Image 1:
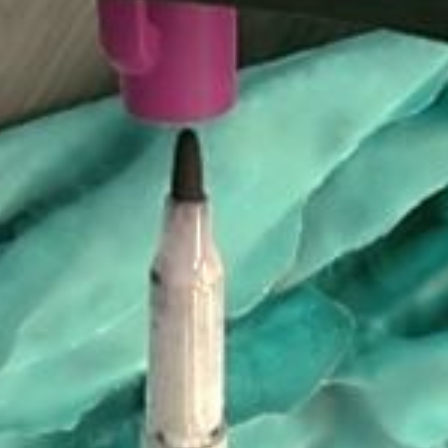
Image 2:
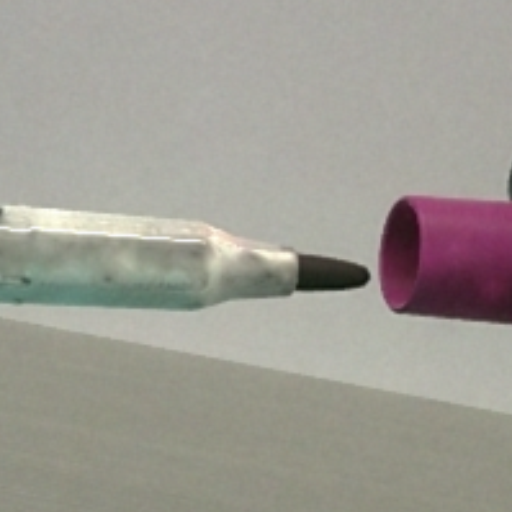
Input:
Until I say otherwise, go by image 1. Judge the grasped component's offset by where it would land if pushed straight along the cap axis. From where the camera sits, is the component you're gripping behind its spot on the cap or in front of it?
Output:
Behind
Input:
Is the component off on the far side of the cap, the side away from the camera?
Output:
Yes
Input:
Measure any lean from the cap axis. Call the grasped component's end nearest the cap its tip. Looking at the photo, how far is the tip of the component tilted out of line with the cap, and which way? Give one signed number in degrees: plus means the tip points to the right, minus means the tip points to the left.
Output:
3°
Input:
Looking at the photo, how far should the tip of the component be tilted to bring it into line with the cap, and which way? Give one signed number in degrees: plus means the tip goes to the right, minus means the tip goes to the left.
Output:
-3°
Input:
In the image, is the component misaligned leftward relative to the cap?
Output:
No
